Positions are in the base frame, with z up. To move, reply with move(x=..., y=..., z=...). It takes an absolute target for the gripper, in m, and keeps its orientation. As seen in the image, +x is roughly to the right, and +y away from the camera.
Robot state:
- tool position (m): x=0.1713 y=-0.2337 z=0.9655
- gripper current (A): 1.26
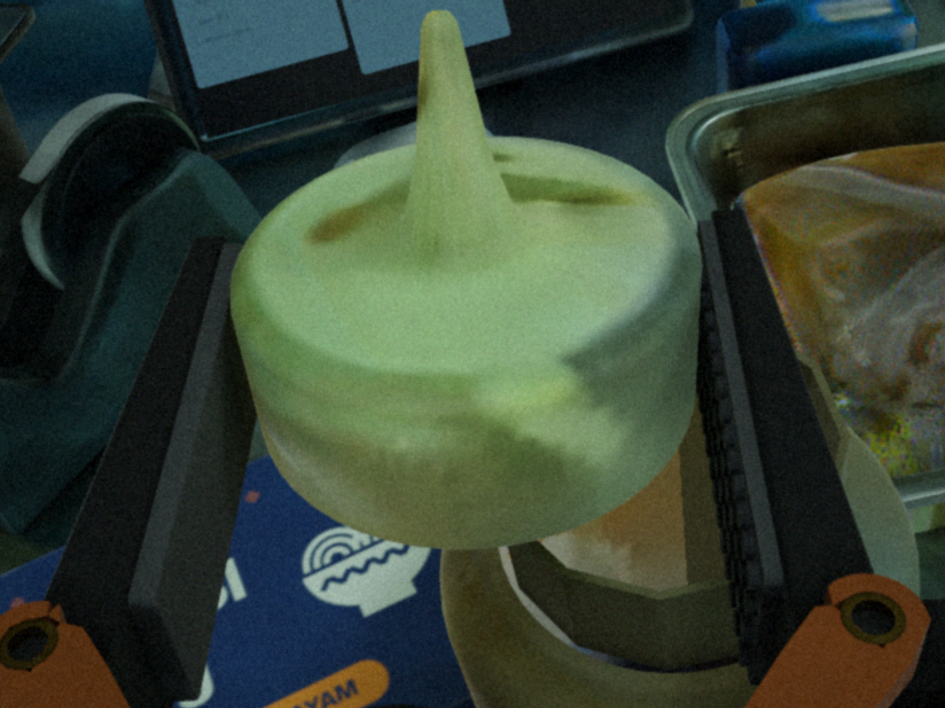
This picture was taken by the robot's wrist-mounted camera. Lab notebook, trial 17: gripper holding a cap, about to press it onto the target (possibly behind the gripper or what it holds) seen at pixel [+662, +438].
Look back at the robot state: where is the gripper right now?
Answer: x=0.1713 y=-0.2337 z=0.9655
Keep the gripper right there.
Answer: move(x=0.1713, y=-0.2337, z=0.9655)
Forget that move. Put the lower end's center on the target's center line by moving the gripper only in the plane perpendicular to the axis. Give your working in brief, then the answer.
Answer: Now at x=0.1713 y=-0.2337 z=0.9655
Move by x=0.0269 y=-0.0003 z=0.0000
x: 0.1713 + 0.0269 = 0.1982
y: -0.2337 - 0.0003 = -0.2340
z: 0.9655 + 0.0000 = 0.9655
=> move(x=0.1982, y=-0.2340, z=0.9655)
